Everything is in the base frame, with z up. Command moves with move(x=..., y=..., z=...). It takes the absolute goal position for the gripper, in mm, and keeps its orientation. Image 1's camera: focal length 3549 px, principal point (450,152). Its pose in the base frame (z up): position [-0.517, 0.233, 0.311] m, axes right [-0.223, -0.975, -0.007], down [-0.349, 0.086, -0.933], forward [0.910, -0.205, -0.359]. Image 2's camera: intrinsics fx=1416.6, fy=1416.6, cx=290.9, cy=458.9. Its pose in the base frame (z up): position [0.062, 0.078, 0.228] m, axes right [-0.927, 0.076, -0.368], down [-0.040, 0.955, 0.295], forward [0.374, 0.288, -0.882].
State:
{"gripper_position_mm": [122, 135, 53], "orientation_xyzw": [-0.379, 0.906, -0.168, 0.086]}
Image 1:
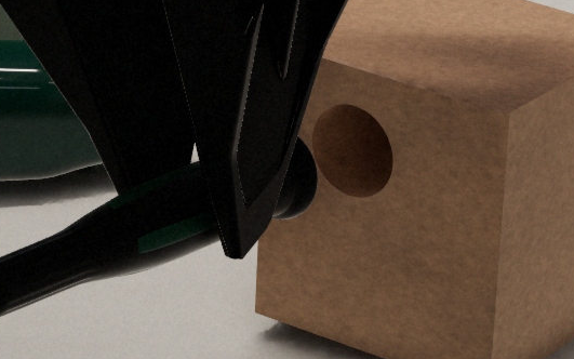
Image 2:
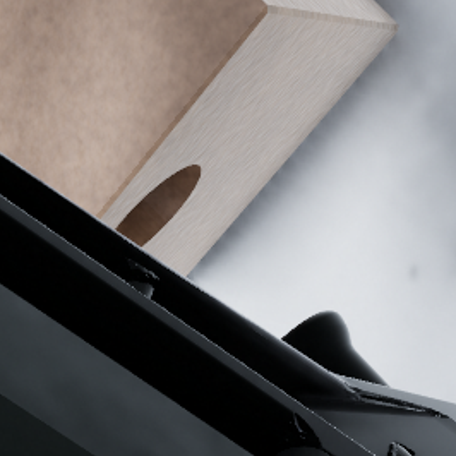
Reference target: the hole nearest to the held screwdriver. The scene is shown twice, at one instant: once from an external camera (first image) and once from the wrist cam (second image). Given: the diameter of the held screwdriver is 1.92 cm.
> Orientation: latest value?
[-0.379, 0.906, -0.168, 0.086]
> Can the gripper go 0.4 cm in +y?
move(x=122, y=139, z=53)
